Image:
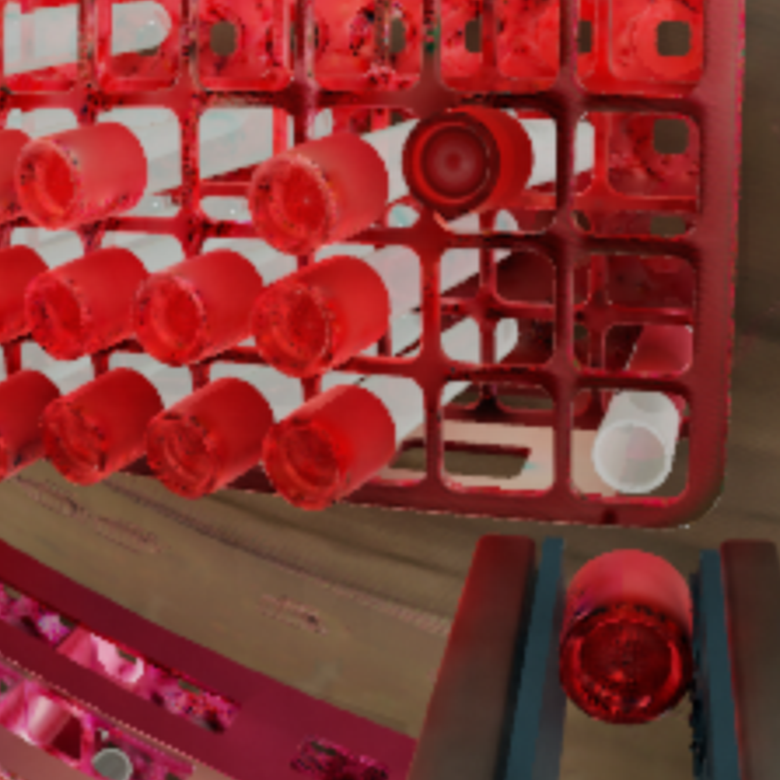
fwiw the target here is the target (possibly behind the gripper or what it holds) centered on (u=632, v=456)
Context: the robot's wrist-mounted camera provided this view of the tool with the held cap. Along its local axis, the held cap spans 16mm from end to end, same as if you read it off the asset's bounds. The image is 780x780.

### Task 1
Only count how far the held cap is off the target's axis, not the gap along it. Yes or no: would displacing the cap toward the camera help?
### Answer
Yes

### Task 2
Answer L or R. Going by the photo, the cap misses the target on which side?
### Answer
R

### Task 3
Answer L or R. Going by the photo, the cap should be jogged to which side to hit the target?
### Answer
L

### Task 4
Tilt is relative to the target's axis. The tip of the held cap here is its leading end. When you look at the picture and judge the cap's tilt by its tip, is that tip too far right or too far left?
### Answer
The tip is too far left.

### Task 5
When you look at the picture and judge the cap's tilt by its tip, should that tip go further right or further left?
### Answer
The tip should go further right.

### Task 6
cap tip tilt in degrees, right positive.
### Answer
-3

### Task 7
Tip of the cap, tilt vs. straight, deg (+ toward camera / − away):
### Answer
-7°
